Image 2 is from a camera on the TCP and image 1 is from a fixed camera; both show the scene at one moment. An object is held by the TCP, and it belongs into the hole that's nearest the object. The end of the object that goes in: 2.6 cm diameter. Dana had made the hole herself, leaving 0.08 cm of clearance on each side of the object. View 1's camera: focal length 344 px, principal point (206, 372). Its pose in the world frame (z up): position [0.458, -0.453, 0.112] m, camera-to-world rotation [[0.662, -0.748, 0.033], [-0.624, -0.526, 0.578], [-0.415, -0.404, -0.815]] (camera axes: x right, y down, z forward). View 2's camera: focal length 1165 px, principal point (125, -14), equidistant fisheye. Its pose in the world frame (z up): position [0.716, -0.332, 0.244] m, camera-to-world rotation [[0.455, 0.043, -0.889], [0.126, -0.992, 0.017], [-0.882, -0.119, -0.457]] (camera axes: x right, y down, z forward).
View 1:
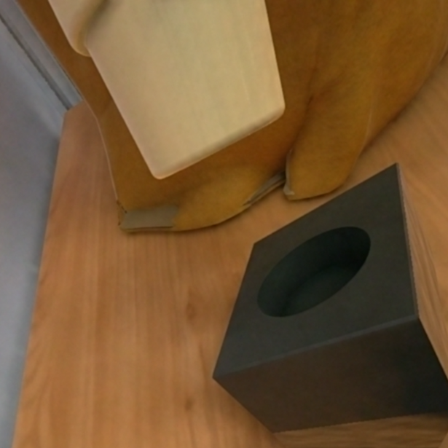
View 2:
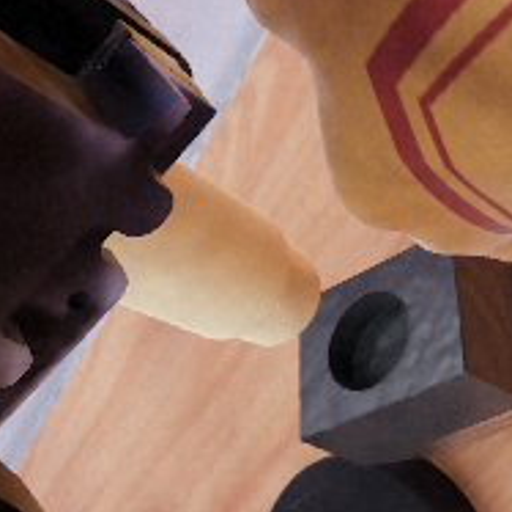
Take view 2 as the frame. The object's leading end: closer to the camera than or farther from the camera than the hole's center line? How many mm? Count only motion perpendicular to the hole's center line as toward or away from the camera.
Farther, 2.0 mm
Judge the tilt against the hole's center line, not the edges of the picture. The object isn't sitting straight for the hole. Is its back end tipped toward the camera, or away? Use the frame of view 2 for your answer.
Toward
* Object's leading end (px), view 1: (218, 149)
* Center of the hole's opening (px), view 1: (308, 270)
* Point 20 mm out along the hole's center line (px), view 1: (260, 197)
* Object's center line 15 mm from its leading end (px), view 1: (181, 45)
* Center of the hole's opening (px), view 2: (367, 340)
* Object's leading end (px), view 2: (277, 296)
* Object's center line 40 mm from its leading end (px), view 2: (184, 250)
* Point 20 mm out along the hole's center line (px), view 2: (316, 313)
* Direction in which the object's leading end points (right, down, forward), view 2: [0.61, 0.45, 0.66]
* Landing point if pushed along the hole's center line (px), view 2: (362, 340)
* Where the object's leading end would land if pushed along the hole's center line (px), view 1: (304, 277)
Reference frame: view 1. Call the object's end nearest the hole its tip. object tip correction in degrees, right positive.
15
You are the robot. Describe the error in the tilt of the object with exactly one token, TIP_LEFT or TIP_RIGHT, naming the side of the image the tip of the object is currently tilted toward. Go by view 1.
TIP_LEFT
